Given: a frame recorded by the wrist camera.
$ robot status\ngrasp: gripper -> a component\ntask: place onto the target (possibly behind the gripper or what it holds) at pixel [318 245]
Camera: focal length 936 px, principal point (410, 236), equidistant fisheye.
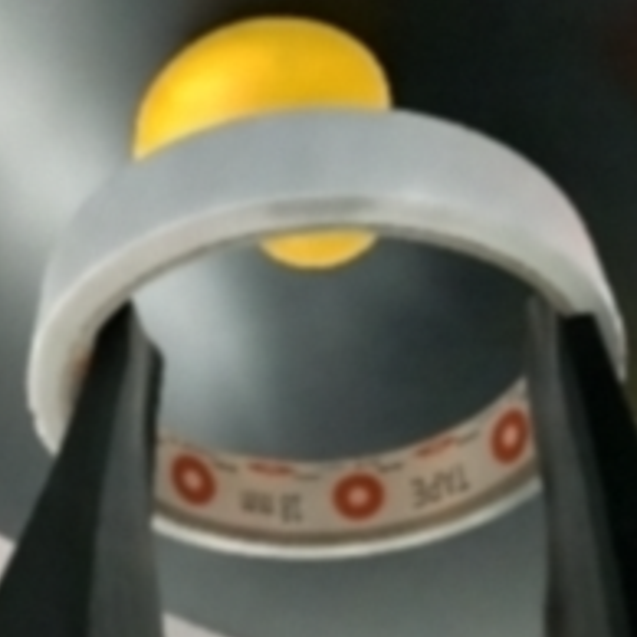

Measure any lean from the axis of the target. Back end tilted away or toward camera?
toward
